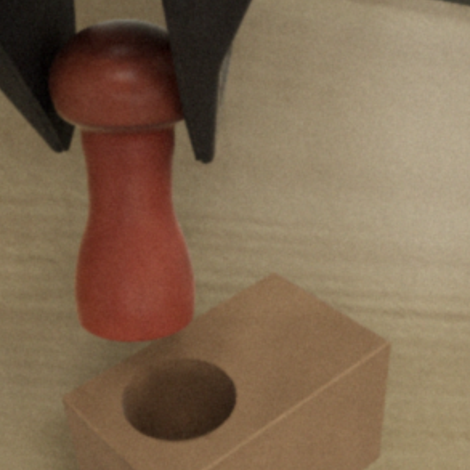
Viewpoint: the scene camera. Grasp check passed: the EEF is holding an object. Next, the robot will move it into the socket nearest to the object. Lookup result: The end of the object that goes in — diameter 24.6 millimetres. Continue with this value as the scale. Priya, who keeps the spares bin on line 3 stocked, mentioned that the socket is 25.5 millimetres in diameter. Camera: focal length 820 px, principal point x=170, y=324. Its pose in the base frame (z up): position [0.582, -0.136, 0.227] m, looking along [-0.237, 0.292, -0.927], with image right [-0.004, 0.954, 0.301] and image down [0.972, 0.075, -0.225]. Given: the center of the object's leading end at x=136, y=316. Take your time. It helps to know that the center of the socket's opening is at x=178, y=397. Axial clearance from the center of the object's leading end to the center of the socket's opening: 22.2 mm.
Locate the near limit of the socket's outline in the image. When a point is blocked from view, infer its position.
x=185, y=440

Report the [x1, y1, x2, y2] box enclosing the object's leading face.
[77, 291, 194, 344]

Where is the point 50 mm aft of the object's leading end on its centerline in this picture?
x=124, y=65

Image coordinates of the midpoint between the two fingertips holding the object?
x=132, y=130

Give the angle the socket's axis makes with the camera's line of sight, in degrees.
45°

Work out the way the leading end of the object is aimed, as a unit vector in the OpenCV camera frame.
[0.02, 0.89, 0.46]

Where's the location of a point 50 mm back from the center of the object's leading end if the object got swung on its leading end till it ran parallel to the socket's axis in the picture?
x=99, y=86

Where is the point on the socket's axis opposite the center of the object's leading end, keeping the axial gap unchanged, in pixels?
x=169, y=320

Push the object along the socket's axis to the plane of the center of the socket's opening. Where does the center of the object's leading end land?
x=148, y=392

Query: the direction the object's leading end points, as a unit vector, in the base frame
[0.76, 0.22, -0.62]

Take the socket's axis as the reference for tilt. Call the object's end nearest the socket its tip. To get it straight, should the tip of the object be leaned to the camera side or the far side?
Lean it 13° to the far side.

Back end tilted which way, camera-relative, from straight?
Away from the camera.

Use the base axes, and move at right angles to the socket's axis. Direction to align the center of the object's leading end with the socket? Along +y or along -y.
+y

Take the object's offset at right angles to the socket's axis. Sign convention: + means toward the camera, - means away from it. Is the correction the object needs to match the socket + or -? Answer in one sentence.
The correction is +.

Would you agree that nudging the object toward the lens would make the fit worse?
No

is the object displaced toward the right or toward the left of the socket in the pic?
toward the left

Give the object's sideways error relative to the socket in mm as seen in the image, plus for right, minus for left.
-6.6 mm

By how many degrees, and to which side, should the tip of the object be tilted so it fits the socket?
5° to the right

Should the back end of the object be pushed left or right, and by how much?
Left, 5°

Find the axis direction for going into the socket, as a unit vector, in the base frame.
[0.59, 0.34, -0.74]
